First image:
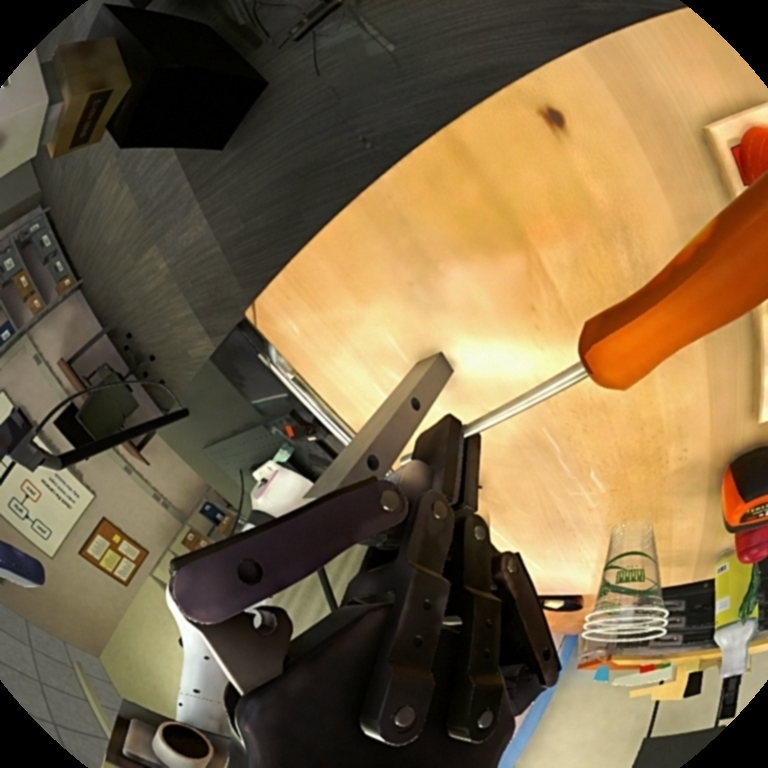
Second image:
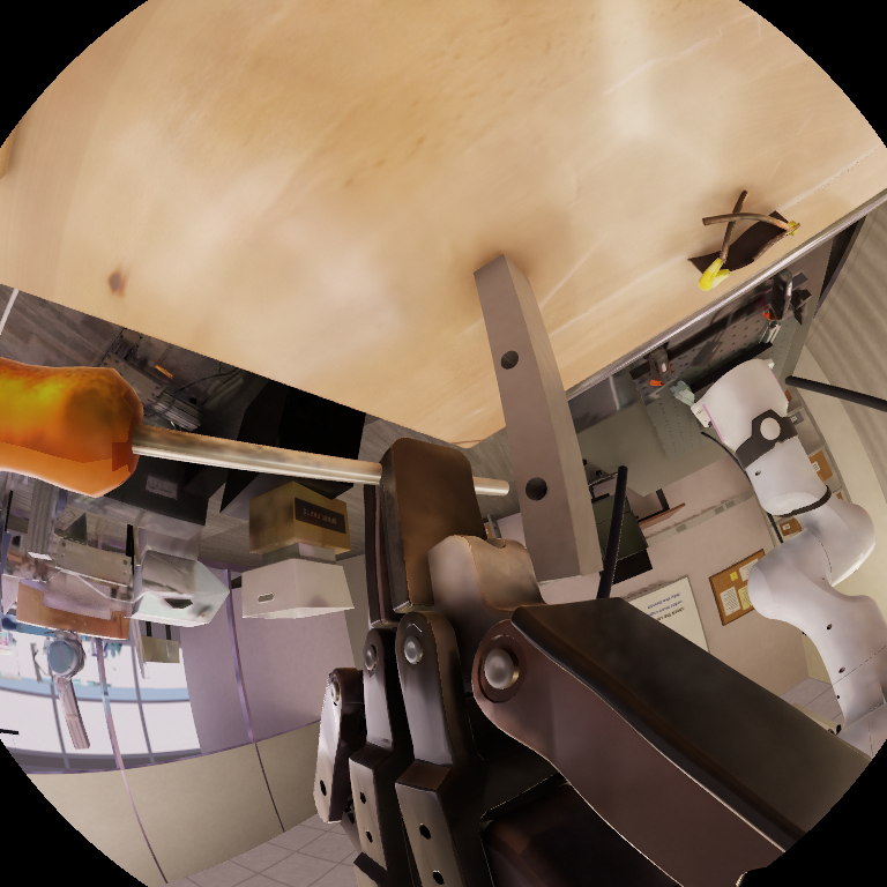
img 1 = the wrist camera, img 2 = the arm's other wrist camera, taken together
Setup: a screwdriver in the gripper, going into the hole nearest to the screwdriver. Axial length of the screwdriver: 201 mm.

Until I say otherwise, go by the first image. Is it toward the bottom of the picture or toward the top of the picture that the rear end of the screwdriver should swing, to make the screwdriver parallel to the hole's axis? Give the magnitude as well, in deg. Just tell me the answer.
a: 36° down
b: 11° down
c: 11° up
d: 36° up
b
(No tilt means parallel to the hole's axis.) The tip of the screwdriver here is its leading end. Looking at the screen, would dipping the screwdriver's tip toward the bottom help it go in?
No
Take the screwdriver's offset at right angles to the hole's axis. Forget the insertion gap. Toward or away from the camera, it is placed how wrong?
Too much toward the camera
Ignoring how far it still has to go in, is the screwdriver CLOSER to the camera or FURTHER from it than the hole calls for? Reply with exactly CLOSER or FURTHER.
CLOSER
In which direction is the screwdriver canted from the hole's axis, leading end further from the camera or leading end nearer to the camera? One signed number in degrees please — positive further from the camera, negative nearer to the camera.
7
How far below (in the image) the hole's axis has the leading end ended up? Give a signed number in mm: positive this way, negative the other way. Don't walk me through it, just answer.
2.1
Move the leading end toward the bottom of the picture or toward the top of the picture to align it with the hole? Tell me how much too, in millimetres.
Up, 2.1 mm
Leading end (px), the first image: (403, 461)
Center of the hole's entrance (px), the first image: (373, 462)
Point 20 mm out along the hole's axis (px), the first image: (401, 457)
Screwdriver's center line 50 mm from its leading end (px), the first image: (486, 418)
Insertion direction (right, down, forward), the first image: [-0.68, 0.29, 0.67]
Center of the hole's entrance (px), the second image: (536, 489)
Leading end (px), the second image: (504, 488)
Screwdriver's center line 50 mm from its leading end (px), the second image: (334, 469)
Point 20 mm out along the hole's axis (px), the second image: (505, 481)
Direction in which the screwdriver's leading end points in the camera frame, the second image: [0.81, 0.15, 0.57]
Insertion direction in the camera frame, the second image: [0.66, 0.21, 0.72]
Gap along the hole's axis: 22.3 mm
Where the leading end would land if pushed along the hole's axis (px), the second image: (539, 495)
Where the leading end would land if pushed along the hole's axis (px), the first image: (371, 467)
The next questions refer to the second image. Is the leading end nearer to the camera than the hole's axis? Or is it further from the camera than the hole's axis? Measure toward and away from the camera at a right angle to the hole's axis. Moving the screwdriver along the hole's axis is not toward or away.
Nearer
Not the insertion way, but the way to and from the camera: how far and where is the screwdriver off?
1.8 mm too close to the camera
